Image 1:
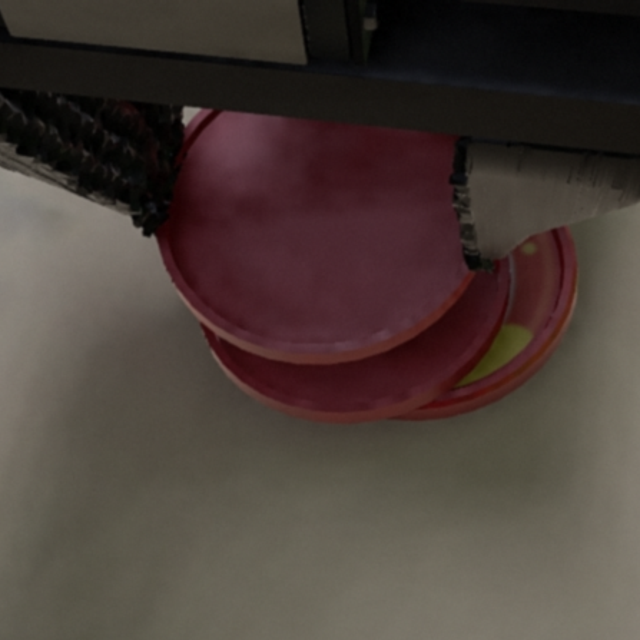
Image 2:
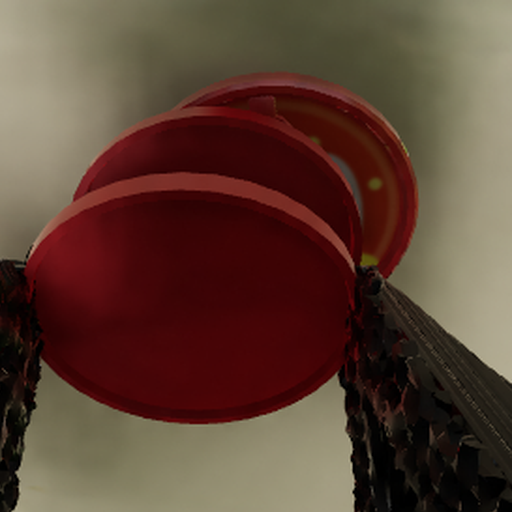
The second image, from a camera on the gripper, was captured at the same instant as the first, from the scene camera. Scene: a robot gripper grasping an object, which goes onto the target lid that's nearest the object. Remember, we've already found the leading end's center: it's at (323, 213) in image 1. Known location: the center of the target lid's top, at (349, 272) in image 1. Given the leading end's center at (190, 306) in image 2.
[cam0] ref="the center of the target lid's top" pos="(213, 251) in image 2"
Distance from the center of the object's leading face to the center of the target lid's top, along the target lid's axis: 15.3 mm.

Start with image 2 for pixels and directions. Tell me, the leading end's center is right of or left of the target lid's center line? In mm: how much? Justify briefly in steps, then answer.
Leading end at (190, 306), target lid at (213, 251)
Gap along the axis ≈ 15.3 mm
Pushed straight on, it lands at (200, 249)
Its miss has a component of 13.4 px left
Scale that way ≈ 5.99 px/mm
Offset = 13.4 / 5.99 = 2.2 mm
Answer: 2.2 mm left
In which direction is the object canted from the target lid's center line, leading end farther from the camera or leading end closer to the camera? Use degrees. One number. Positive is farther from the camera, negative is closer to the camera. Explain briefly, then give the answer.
Leading end at (190, 306)
10 mm back along its center line: (188, 356)
If it were straight, that would be at (183, 351)
The difference has a component of 5.0 px farther from the camera
At about 5.09 px/mm, that's 5.0 / 5.09 = 1.0 mm
Its back end leans asin(1.0 / 10) = 6° that way, so its leading end points closer to the camera
Answer: -6
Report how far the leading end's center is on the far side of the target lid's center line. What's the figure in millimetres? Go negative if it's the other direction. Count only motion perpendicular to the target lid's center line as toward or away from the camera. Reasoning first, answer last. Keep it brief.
Image 2: leading end at (190, 306), target lid at (213, 251)
Image 1: leading end at (323, 213), target lid at (349, 272)
Let g be the gap along the axis, d the offset away from image 2's camera, and s the offset to the right in image 2
s ≈ -2.2 mm
In image 2 it looks 8.7 mm out along the axis: 0.58 g + 0.82 d + 0.01 s = 8.7
In image 1 it looks 9.5 mm out along the axis: 0.56 g - 0.74 d - 0.37 s = 9.5
Solving: g = 15.3 mm, d = -0.2 mm
Answer: -0.2
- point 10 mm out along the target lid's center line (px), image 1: (341, 236)
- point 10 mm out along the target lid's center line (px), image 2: (208, 287)
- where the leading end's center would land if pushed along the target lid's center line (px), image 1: (336, 269)
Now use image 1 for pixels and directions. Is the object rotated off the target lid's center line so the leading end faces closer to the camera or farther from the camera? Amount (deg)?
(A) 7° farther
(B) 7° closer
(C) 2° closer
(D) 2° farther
A
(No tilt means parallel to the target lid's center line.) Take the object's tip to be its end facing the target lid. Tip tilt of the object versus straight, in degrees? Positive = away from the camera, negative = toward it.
+7°
